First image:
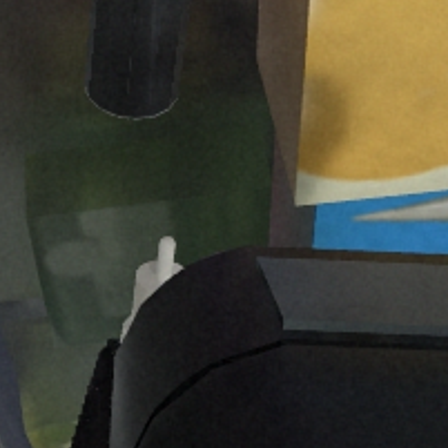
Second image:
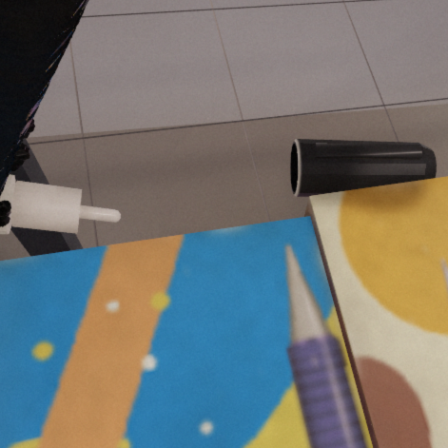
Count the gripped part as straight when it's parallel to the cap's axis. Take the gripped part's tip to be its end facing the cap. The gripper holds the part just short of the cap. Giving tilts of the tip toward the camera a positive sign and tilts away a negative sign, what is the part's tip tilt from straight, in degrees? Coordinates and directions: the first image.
-14°
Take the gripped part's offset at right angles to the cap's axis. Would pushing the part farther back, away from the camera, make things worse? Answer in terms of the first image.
Yes
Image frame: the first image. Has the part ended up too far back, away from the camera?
Yes
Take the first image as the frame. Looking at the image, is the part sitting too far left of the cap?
No
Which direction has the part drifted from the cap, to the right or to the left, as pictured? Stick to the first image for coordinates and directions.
It has drifted to the right.
